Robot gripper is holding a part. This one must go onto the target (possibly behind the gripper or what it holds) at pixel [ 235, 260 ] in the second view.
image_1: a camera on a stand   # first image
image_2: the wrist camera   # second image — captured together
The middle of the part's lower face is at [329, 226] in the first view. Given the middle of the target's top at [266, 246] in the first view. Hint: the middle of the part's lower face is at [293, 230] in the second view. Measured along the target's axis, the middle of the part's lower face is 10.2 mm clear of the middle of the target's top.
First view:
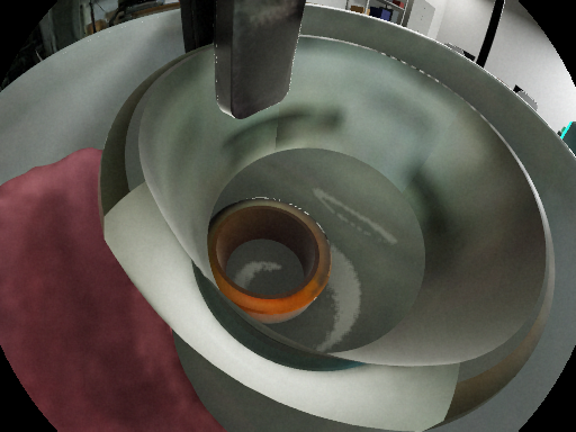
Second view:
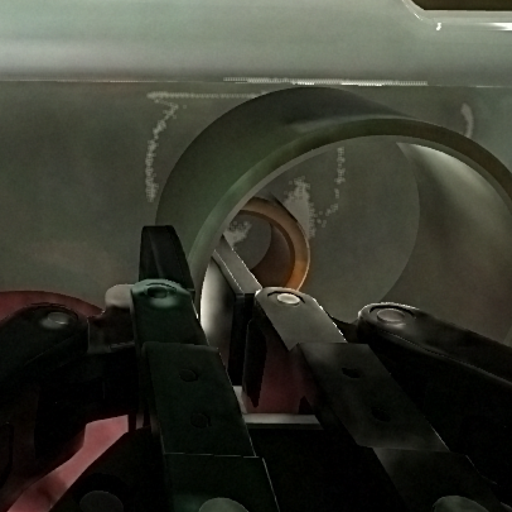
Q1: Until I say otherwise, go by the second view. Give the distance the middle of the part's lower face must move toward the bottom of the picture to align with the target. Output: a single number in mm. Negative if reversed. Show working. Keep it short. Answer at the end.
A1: Leading end at [293, 230], target at [235, 260]
Gap along the axis ≈ 10.2 mm
Pushed straight on, it lands at [284, 219]
Its miss has a component of 42.1 px toward the top of the picture
Scale that way ≈ 2.95 px/mm
Offset = 42.1 / 2.95 = 14.3 mm
Answer: 14.3

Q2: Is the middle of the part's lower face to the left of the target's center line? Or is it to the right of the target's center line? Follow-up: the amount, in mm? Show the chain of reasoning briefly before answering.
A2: Leading end at [293, 230], target at [235, 260]
Gap along the axis ≈ 10.2 mm
Pushed straight on, it lands at [284, 219]
Its miss has a component of 44.5 px to the right
Scale that way ≈ 3.16 px/mm
Offset = 44.5 / 3.16 = 14.1 mm
Answer: Right, 14.1 mm

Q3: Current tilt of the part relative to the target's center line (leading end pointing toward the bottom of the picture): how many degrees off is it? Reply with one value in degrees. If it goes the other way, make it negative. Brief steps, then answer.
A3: Leading end at [293, 230]
30 mm back along its center line: [333, 272]
If it were straight, that would be at [328, 269]
The difference has a component of 3.8 px toward the bottom of the picture
At about 3.63 px/mm, that's 3.8 / 3.63 = 1.0 mm
Its rear end leans asin(1.0 / 30) = 2° that way, so its leading end points toward the top of the picture
Answer: -2

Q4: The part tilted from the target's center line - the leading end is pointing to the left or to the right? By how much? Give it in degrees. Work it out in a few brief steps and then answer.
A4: Leading end at [293, 230]
30 mm back along its center line: [333, 272]
If it were straight, that would be at [328, 269]
The difference has a component of 5.6 px to the right
At about 3.96 px/mm, that's 5.6 / 3.96 = 1.4 mm
Its rear end leans asin(1.4 / 30) = 3° that way, so its leading end points to the left
Answer: Left, 3°
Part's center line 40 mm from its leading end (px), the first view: [385, 118]
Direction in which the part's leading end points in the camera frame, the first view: [-0.12, 0.54, 0.84]
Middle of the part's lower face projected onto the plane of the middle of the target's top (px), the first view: [322, 242]

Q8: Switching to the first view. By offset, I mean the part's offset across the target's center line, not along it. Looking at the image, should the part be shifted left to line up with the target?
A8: Yes

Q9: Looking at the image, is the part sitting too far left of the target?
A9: No

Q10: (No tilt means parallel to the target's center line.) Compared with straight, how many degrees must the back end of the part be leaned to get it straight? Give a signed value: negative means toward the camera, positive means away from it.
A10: +3°

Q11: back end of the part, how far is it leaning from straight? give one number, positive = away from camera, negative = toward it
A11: -3°

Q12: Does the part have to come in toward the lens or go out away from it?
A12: in

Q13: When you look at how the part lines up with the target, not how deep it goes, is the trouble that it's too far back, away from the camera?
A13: Yes
